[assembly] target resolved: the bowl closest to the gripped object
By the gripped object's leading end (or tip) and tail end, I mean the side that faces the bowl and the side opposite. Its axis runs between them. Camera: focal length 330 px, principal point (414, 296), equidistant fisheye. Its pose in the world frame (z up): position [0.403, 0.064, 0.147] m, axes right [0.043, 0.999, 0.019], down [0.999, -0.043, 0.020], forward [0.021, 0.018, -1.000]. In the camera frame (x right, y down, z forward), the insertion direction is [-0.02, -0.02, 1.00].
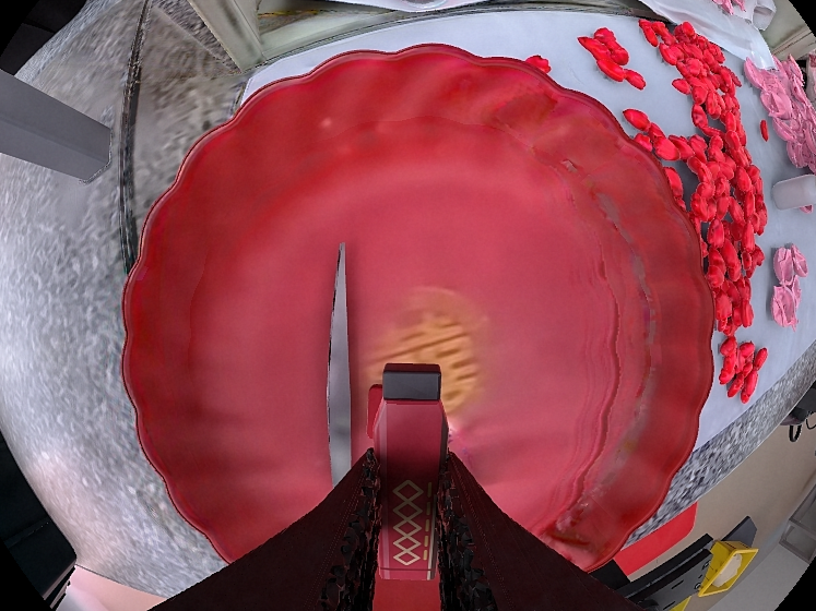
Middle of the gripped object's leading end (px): (409, 484)
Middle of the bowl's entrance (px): (433, 406)
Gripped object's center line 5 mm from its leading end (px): (409, 495)
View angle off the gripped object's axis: 38 degrees
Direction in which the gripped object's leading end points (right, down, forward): [0.00, -0.10, 1.00]
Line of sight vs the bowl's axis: 21 degrees
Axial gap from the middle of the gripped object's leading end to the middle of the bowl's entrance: 15.4 mm
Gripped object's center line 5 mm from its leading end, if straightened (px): (409, 494)
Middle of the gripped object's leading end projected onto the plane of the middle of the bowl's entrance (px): (409, 459)

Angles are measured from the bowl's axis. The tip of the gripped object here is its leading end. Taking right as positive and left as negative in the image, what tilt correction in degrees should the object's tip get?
-2°

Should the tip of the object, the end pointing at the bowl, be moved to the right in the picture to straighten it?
No

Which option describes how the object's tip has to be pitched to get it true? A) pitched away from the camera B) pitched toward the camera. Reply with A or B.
A

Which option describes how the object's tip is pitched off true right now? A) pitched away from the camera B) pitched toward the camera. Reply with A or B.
B

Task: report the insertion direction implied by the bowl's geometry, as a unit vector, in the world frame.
[0.00, 0.00, -1.00]

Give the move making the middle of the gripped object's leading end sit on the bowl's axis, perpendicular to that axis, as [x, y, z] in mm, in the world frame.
[-19.1, 8.5, 0.0]

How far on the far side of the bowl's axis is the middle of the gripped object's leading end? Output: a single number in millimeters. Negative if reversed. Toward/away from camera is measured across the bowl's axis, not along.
+18.7

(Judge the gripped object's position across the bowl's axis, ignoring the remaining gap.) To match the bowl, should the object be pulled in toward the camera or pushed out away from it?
Pulled in

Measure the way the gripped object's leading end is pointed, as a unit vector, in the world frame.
[-0.08, 0.03, -1.00]
